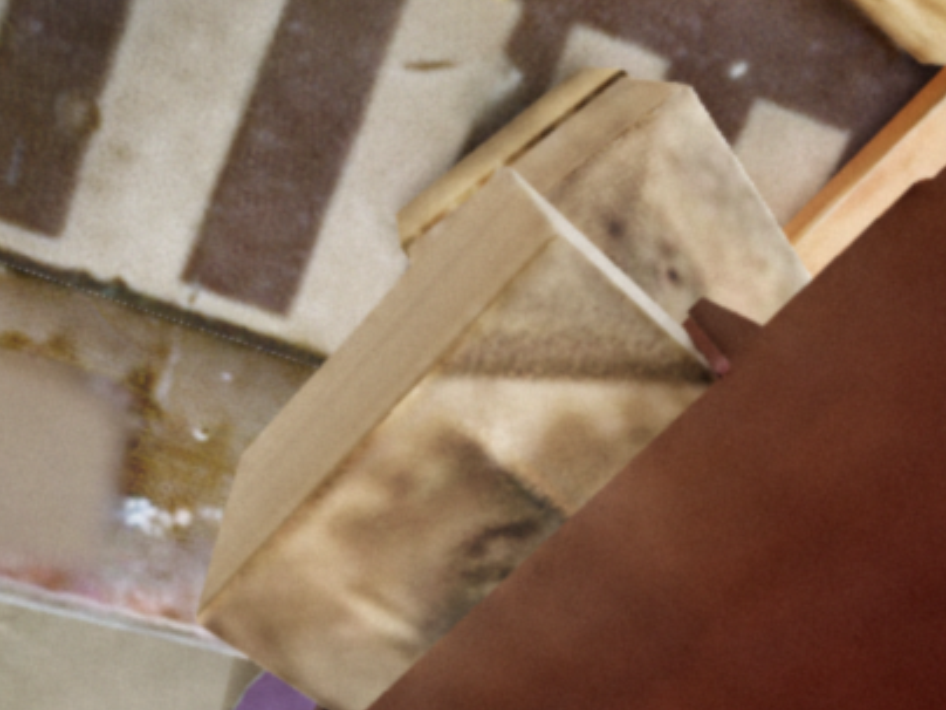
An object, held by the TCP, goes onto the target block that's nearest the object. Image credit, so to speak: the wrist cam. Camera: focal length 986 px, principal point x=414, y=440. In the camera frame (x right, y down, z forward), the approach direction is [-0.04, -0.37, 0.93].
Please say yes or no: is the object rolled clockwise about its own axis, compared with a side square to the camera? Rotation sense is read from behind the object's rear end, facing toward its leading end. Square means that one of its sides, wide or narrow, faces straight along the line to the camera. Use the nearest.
No
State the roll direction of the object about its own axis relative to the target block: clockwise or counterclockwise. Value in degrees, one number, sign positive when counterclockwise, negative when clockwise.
11
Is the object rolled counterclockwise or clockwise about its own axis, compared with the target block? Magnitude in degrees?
Counterclockwise, 11°
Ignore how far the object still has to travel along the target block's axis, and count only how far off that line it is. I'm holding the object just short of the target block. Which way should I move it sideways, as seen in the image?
Right.
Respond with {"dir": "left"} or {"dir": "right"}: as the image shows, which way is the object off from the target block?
{"dir": "left"}
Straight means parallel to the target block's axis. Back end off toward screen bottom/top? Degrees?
Toward screen bottom, 2°
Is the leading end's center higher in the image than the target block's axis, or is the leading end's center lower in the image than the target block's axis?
Lower
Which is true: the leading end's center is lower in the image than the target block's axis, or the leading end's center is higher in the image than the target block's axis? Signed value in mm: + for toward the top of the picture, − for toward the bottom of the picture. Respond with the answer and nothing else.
-14.8
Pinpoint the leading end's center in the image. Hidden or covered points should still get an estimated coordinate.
x=518, y=446
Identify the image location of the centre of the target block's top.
x=643, y=327
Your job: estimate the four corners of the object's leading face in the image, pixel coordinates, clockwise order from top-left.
x=502, y=160, x=794, y=434, x=530, y=672, x=237, y=457
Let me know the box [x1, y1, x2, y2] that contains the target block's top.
[413, 81, 863, 533]
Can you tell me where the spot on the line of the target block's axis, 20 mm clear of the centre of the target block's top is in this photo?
x=664, y=349
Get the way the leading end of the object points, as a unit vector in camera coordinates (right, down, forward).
[-0.04, -0.41, 0.91]
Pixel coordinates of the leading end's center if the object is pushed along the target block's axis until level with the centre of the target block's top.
x=495, y=383
